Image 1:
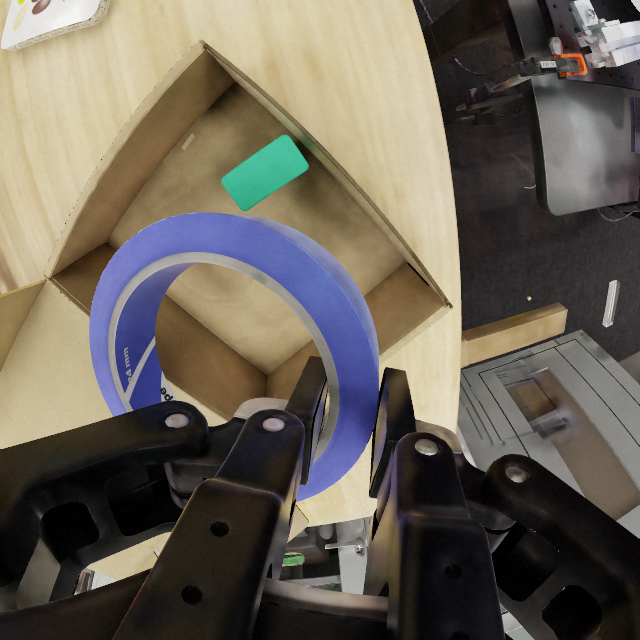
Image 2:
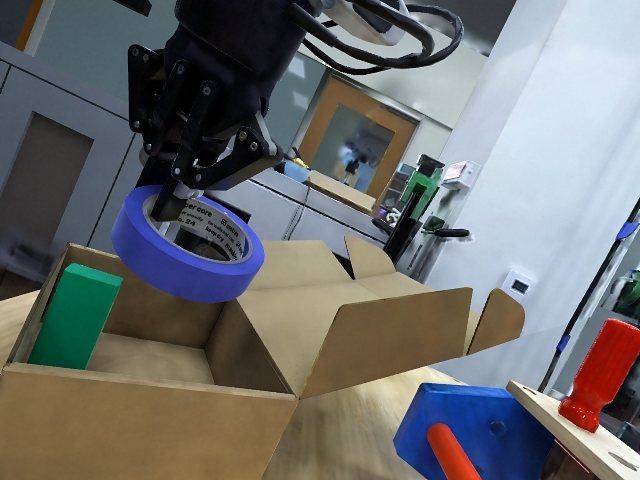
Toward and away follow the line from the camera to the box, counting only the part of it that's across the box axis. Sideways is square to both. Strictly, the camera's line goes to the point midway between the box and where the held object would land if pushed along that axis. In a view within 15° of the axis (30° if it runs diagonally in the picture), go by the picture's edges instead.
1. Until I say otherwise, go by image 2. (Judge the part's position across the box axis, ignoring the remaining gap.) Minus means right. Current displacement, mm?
2.7 mm
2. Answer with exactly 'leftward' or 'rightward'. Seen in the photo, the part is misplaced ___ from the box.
leftward
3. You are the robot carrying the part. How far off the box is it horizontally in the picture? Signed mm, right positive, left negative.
-2.7 mm
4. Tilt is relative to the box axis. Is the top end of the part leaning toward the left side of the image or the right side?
Right side
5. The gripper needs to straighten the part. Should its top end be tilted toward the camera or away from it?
away
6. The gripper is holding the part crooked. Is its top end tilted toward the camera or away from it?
toward
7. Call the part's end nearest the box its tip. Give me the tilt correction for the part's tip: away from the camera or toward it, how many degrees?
Toward the camera, 18°
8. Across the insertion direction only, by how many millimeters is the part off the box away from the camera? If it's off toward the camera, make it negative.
+15.1 mm
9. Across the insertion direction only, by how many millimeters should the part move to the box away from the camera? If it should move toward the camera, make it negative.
-15.1 mm
